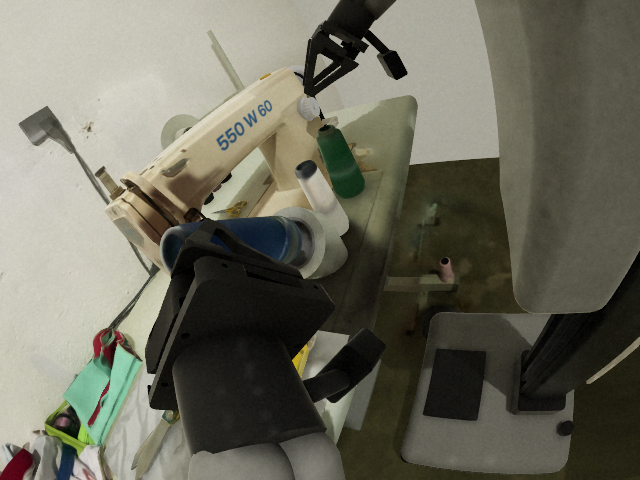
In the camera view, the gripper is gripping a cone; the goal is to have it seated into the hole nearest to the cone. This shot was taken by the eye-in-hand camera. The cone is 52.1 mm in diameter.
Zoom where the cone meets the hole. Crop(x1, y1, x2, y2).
crop(130, 90, 380, 340)
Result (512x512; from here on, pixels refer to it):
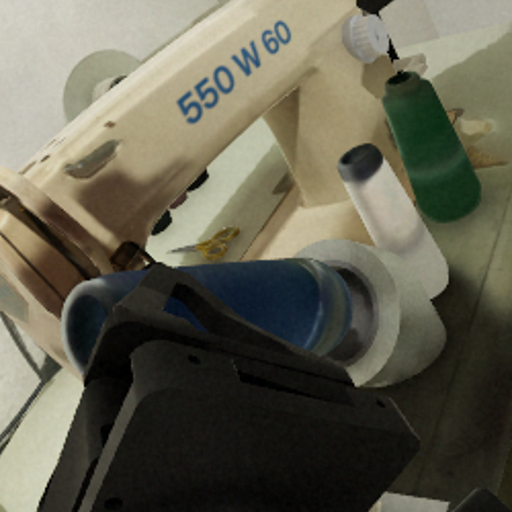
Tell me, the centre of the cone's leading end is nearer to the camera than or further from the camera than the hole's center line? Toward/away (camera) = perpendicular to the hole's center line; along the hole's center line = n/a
Nearer
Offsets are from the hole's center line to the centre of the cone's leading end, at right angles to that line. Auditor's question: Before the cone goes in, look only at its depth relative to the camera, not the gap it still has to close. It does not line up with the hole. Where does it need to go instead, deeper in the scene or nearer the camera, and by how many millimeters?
Deeper in the scene, 6.7 mm
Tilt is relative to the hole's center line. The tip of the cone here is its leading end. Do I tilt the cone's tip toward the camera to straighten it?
Yes.
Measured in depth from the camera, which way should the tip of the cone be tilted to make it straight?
Toward the camera
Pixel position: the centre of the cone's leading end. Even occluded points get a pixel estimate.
(313, 307)
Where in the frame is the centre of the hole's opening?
(329, 314)
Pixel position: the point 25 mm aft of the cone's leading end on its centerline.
(288, 310)
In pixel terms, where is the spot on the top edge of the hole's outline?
(331, 265)
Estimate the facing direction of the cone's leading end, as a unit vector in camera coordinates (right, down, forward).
[0.37, -0.05, 0.93]
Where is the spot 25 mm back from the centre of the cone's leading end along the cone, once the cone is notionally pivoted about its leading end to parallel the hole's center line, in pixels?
(286, 306)
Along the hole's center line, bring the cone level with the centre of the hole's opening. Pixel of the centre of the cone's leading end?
(339, 308)
